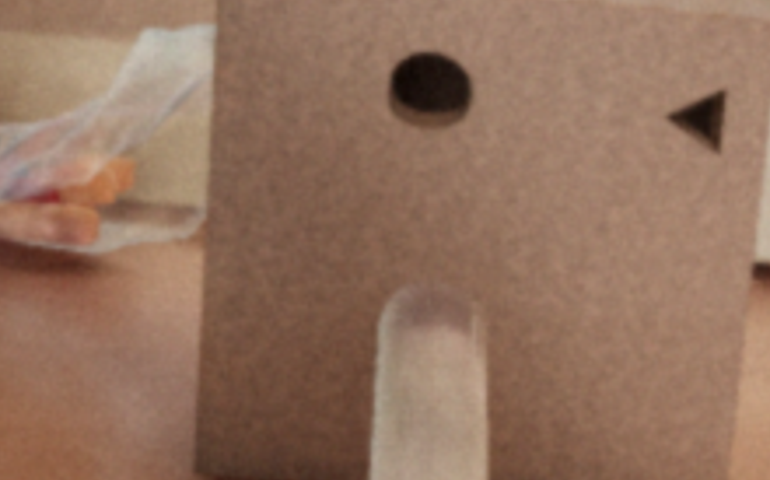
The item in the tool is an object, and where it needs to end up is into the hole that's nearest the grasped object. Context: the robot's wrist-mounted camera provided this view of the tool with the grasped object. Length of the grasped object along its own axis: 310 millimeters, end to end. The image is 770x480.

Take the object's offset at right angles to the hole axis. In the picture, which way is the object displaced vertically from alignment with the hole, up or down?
Down

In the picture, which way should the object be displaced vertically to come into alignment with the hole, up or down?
Up

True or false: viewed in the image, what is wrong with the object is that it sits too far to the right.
True

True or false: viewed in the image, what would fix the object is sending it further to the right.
False

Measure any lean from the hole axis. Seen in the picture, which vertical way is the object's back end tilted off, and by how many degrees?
Down, 17°

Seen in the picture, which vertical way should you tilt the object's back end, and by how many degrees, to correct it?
Up, 17°
